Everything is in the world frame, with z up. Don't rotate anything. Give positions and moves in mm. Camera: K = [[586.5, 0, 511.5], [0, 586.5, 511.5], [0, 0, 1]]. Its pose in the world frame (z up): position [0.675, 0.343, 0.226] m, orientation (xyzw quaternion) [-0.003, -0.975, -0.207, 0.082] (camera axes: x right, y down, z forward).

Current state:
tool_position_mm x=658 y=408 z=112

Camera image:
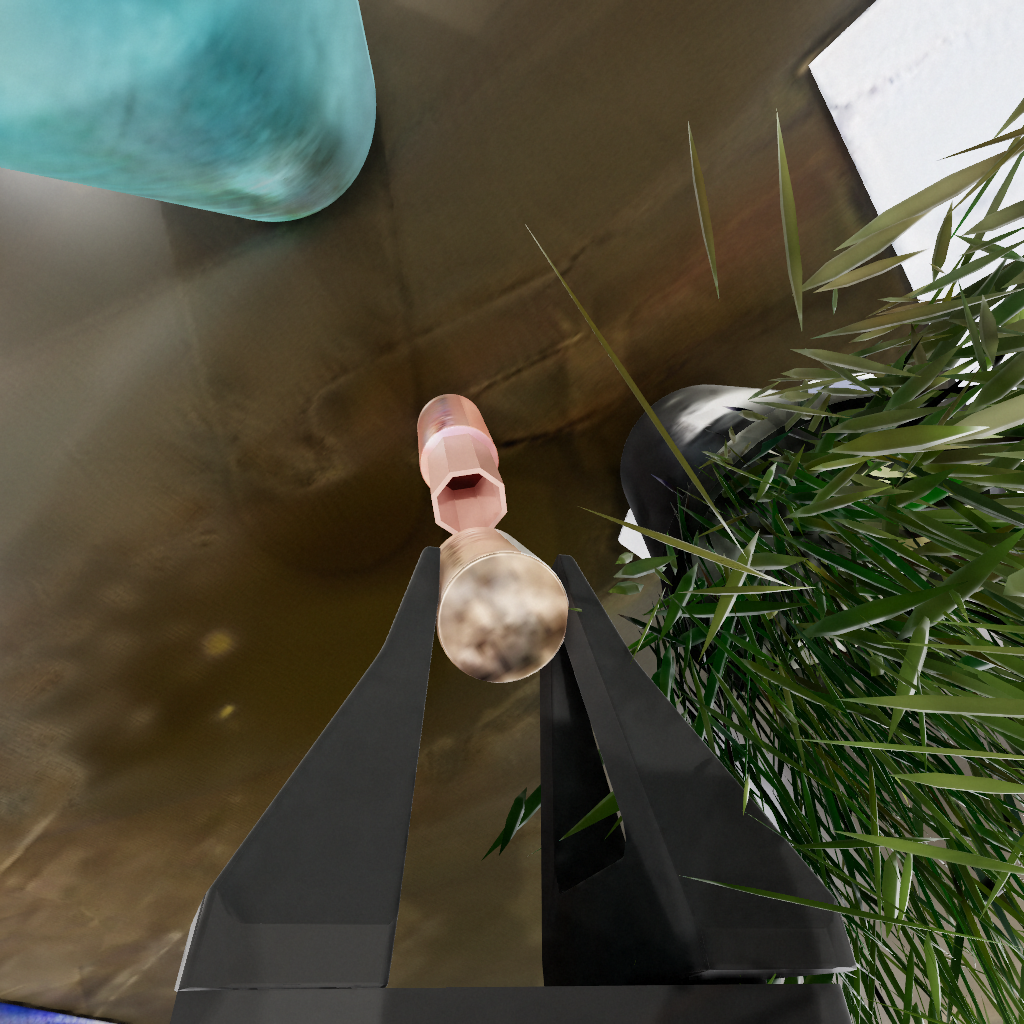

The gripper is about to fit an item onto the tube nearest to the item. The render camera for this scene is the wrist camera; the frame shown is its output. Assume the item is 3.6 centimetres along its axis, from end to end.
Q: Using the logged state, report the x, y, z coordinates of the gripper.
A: x=658 y=408 z=112
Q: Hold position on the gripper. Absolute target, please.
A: x=658 y=408 z=112
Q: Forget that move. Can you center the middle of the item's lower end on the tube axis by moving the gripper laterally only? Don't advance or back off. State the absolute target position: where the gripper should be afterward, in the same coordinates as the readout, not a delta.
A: x=659 y=395 z=112
